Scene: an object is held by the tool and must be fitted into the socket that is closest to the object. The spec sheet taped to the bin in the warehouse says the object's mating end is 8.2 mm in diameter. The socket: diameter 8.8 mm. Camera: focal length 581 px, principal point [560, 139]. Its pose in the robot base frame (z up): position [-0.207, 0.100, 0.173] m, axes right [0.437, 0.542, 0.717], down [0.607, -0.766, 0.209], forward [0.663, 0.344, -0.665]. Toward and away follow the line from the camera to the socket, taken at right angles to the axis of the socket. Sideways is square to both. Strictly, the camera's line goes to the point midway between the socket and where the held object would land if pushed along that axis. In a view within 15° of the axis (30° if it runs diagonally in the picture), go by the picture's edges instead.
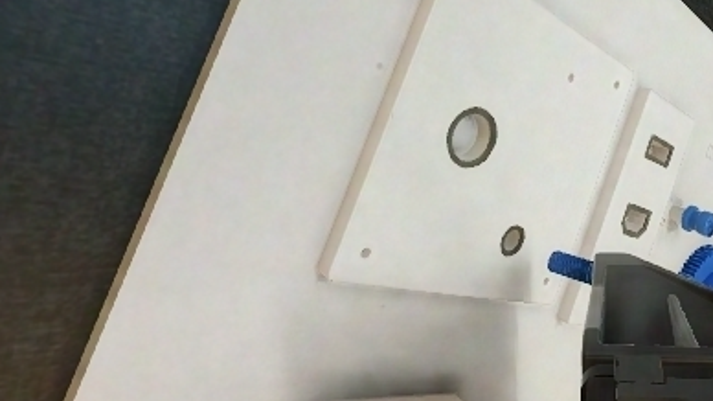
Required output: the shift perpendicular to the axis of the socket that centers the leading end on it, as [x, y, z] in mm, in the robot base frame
[-0.1, 0.0, 0.0]

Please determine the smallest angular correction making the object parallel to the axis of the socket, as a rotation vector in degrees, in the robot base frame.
[9, -7, 0]

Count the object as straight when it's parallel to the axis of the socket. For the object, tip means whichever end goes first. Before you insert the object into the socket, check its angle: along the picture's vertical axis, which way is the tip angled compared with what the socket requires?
Down

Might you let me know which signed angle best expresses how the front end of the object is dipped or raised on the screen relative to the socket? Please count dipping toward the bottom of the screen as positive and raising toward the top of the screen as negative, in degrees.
+7°

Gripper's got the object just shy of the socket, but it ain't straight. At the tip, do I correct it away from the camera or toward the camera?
Away

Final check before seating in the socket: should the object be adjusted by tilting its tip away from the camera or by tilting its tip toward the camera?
It should be adjusted by tilting its tip 9° away from the camera.

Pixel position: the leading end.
[553, 260]

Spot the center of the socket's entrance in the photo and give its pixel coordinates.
[512, 240]

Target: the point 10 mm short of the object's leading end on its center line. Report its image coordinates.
[577, 268]

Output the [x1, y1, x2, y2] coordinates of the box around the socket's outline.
[504, 229, 521, 251]

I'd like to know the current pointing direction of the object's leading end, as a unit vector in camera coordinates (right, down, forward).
[-0.84, -0.16, 0.52]

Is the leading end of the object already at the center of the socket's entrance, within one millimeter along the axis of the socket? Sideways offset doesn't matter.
no

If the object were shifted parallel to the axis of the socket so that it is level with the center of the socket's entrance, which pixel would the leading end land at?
[512, 240]

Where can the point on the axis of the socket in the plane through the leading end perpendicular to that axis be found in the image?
[553, 260]

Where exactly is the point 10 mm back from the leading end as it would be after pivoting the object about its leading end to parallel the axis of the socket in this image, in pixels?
[573, 270]
